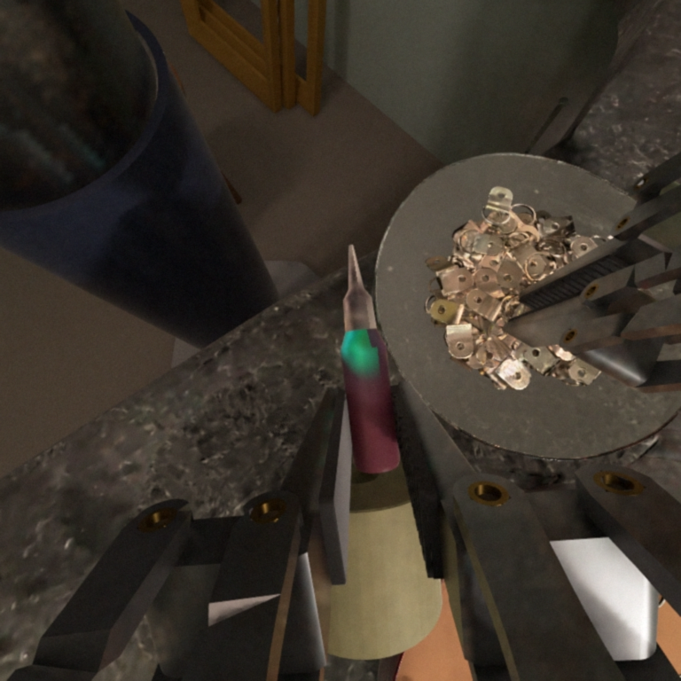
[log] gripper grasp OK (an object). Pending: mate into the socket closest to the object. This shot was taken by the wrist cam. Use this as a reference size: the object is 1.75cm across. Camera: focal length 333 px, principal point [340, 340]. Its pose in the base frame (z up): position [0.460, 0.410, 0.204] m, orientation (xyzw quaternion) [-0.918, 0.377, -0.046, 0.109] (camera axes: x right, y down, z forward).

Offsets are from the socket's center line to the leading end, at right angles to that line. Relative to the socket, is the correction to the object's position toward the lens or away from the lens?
Away from the lens
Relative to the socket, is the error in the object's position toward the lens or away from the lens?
Toward the lens
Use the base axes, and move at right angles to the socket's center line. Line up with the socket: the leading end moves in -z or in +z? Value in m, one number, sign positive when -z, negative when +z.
0.023
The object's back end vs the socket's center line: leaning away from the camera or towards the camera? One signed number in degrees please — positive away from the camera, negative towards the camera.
0.6
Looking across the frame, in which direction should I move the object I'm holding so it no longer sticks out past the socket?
To the left.
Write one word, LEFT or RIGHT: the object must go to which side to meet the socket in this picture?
LEFT
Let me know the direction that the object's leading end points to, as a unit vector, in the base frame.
[-0.60, -0.77, -0.20]
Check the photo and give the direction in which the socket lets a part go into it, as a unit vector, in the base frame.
[-0.64, -0.74, -0.21]
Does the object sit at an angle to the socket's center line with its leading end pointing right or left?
right
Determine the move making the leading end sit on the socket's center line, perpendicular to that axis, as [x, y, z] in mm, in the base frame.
[-2.1, 8.3, -23.0]
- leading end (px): [377, 465]
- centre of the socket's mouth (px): [356, 474]
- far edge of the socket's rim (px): [356, 466]
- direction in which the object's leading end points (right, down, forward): [0.12, 0.99, -0.04]
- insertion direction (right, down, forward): [0.06, 1.00, -0.03]
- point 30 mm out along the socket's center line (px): [352, 407]
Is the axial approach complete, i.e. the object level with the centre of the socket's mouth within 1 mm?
no
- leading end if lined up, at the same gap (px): [354, 447]
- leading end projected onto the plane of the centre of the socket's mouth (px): [379, 497]
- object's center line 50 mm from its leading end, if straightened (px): [368, 332]
